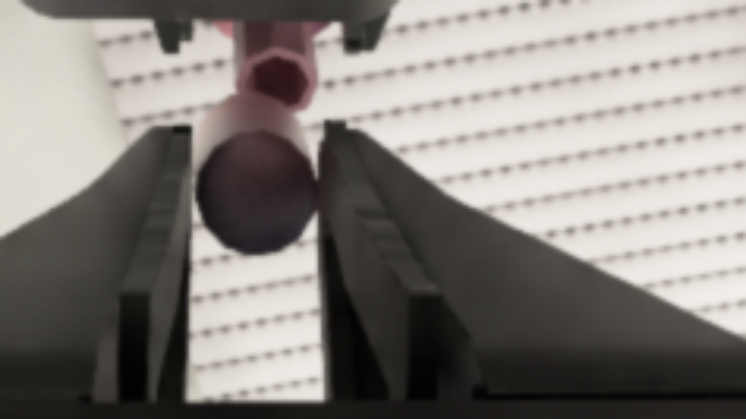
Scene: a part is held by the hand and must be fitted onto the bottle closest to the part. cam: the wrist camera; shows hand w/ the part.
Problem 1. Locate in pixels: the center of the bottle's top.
[276, 83]

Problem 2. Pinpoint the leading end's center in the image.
[249, 150]

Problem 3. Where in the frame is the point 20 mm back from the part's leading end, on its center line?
[253, 174]

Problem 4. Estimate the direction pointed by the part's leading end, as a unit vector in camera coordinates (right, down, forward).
[-0.05, -0.01, 1.00]

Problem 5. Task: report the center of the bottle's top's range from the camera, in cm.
21.3 cm

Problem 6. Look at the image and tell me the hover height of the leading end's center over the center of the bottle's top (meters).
0.0144

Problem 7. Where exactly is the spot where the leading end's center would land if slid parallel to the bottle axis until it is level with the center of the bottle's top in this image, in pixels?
[248, 96]

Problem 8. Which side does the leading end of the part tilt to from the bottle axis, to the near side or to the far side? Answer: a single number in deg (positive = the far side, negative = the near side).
24

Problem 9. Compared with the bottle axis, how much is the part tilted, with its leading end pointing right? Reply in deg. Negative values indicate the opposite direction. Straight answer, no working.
-2

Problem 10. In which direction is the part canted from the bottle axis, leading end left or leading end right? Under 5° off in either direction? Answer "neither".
neither

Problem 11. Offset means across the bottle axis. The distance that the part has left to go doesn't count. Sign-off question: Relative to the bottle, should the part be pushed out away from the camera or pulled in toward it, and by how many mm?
In toward the camera, 1.9 mm

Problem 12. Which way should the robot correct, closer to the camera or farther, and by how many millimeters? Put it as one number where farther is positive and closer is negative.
-1.9 mm
